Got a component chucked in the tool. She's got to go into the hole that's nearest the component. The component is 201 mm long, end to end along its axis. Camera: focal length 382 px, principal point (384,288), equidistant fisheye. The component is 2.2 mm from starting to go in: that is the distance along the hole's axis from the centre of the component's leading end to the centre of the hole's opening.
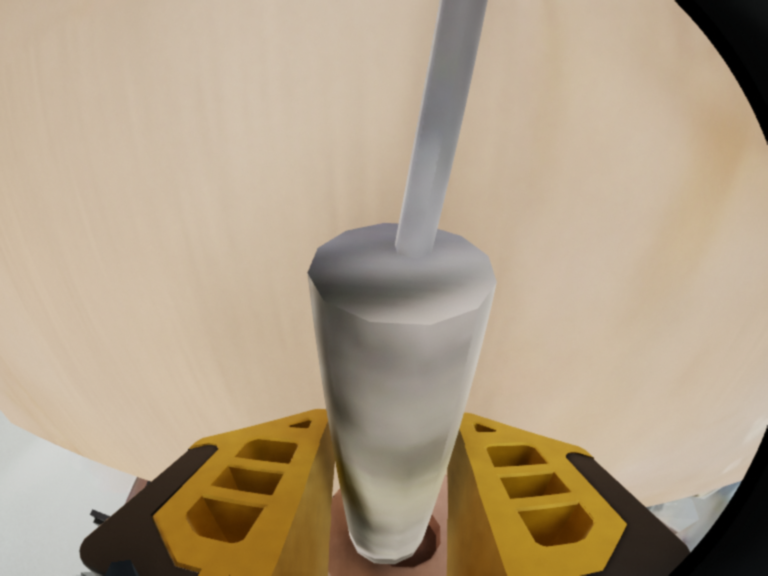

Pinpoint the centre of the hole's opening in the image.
(404,534)
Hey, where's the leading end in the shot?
(386,531)
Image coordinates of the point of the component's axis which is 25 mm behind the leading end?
(389,508)
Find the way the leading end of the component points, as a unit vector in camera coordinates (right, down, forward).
[-0.03, 0.81, 0.58]
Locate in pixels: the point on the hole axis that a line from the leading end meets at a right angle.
(404,532)
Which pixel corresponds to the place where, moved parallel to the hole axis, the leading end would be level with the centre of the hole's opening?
(386,533)
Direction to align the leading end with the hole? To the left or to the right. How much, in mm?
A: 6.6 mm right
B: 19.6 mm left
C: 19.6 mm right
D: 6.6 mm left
A
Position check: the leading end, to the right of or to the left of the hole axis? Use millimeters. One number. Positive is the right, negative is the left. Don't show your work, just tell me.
-6.6
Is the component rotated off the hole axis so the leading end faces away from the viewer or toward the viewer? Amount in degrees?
1° away
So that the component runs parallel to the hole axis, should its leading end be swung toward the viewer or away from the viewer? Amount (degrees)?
1° toward
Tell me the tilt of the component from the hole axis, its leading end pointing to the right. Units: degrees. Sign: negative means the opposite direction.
-1
